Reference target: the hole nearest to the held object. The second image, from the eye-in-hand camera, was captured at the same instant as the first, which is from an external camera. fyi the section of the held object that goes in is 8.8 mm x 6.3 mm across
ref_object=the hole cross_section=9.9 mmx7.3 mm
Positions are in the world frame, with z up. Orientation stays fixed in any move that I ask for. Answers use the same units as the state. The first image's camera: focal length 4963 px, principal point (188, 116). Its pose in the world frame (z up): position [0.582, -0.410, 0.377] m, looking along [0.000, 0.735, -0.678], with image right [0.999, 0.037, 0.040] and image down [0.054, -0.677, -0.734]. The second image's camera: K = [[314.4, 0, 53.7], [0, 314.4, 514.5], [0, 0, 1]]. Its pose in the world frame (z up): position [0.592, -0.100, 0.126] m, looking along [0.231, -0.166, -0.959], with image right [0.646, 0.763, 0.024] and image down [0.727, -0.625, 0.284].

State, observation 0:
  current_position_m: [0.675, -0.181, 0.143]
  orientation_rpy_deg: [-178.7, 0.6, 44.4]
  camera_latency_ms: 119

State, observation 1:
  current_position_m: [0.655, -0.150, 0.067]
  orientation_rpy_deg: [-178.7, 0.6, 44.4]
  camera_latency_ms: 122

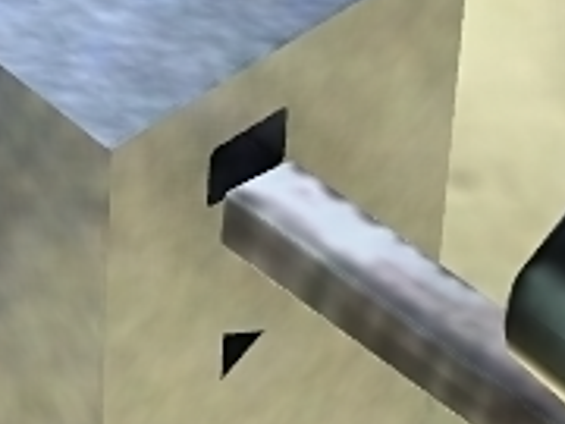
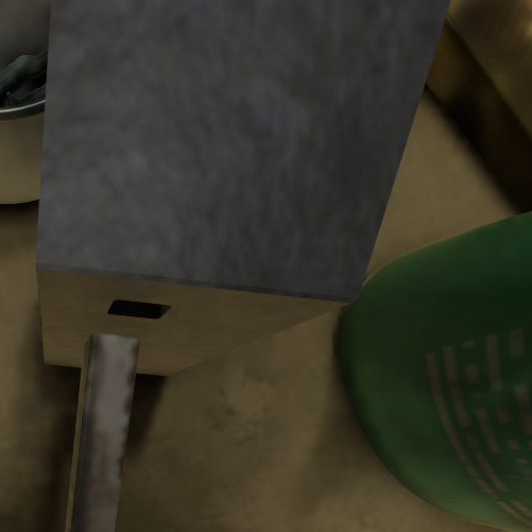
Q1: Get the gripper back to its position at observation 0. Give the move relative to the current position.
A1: [0.020, -0.031, 0.076]
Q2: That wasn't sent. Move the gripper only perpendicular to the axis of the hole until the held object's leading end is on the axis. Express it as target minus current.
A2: [0.003, 0.003, -0.001]
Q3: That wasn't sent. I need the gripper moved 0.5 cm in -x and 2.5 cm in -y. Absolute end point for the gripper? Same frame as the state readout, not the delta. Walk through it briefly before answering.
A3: Now at [0.655, -0.150, 0.067]
Move by [-0.005, -0.025, 0.000]
x: 0.655 - 0.005 = 0.650
y: -0.150 - 0.025 = -0.175
z: 0.067 + 0.000 = 0.067
Answer: [0.650, -0.175, 0.067]
